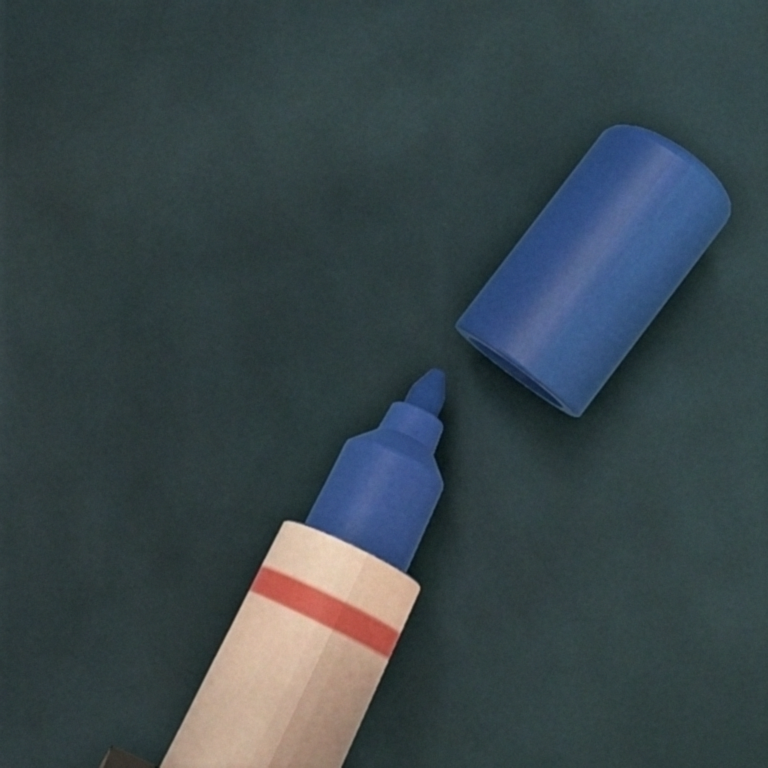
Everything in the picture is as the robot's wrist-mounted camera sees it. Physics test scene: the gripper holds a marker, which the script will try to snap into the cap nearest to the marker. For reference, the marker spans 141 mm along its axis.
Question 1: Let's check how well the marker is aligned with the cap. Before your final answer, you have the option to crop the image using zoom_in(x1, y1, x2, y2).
zoom_in(220, 170, 620, 570)
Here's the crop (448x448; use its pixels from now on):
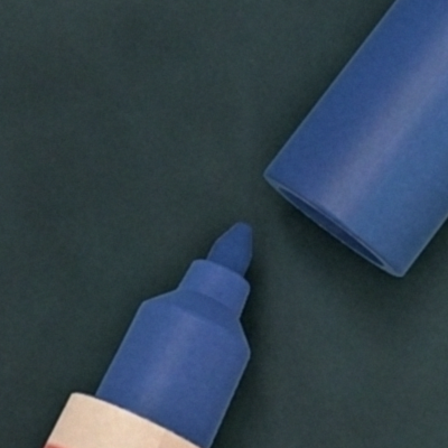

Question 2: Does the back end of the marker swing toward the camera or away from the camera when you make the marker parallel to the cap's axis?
away

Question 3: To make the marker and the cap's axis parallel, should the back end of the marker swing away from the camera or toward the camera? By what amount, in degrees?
18 degrees away

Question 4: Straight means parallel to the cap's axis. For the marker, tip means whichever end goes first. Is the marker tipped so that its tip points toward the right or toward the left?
Its tip points toward the left.
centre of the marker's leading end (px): [245, 224]
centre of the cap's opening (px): [330, 226]
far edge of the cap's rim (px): [326, 228]
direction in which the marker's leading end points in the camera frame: [0.42, -0.86, 0.29]
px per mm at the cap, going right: 9.1
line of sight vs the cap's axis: 86 degrees
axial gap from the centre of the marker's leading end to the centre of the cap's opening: 5.4 mm
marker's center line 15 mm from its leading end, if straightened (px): [165, 329]
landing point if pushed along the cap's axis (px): [274, 186]
